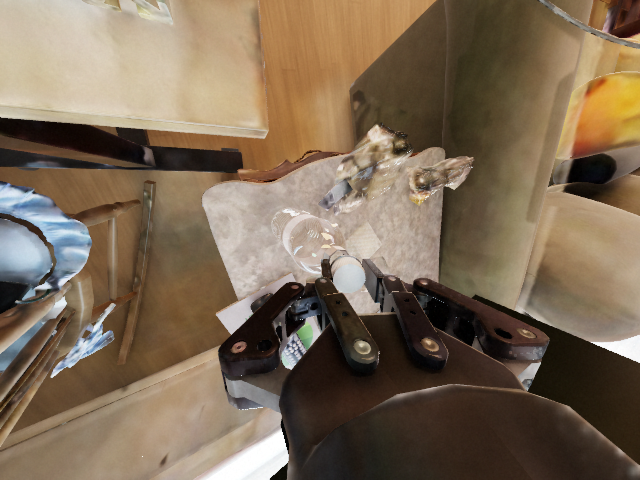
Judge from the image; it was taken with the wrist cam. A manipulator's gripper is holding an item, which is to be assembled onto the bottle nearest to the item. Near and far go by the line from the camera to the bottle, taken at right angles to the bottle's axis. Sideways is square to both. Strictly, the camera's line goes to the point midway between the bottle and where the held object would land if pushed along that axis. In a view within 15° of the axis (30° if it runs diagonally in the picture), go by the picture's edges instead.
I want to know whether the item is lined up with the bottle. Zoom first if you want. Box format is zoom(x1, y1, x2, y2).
zoom(300, 220, 400, 320)
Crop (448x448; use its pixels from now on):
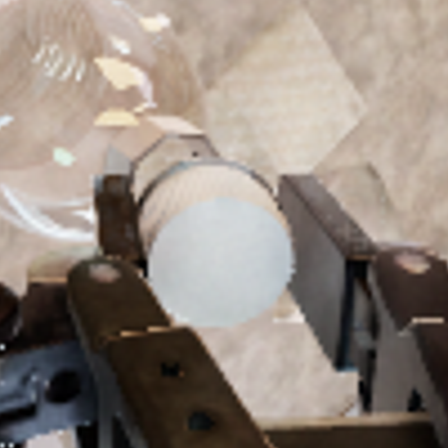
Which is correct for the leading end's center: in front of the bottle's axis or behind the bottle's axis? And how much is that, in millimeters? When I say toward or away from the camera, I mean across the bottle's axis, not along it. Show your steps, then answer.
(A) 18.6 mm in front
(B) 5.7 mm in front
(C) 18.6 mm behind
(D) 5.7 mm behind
Leading end at (205, 225), bottle at (175, 185)
Gap along the axis ≈ 8.2 mm
Pushed straight on, it lands at (184, 210)
Its miss has a component of 22.0 px away from the viewer
Scale that way ≈ 3.85 px/mm
Offset = 22.0 / 3.85 = 5.7 mm
Final answer: D
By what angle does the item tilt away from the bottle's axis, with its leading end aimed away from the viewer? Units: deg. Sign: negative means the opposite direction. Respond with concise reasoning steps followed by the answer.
Leading end at (205, 225)
10 mm back along its center line: (214, 249)
If it were straight, that would be at (232, 246)
The difference has a component of 10.2 px toward the viewer
At about 4.03 px/mm, that's 10.2 / 4.03 = 2.5 mm
Its back end leans asin(2.5 / 10) = 14° that way, so its leading end points away from the viewer
Final answer: +14
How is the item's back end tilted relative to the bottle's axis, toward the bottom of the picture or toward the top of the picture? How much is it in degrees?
15° down
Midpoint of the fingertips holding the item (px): (203, 218)
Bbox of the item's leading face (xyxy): [129, 155, 280, 292]
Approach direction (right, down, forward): [-0.40, -0.25, 0.88]
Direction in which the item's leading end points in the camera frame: [-0.04, -0.30, 0.95]
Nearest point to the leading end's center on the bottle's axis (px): (196, 200)
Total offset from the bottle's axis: 6.5 mm
